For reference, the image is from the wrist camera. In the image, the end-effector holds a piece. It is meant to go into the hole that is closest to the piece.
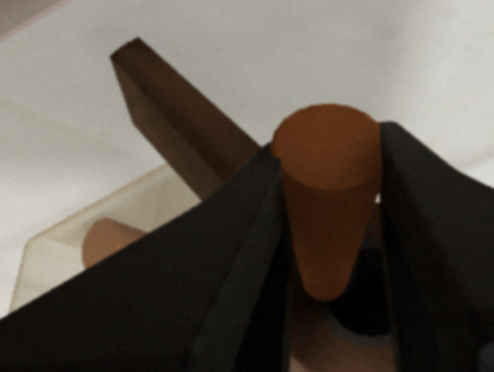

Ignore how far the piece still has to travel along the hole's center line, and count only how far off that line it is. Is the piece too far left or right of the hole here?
left

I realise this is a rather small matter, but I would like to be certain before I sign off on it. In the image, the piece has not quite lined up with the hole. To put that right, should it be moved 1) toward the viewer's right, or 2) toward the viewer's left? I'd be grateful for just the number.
1

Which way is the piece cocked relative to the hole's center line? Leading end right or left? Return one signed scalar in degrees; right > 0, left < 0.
2

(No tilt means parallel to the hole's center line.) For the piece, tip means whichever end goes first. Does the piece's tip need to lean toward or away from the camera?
It needs to lean away from the camera.

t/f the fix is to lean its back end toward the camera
true
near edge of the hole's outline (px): (366, 336)
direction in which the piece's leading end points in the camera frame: [-0.11, 0.58, 0.81]
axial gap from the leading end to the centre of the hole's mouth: 1.3 mm
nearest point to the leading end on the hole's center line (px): (372, 288)
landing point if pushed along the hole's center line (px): (324, 287)
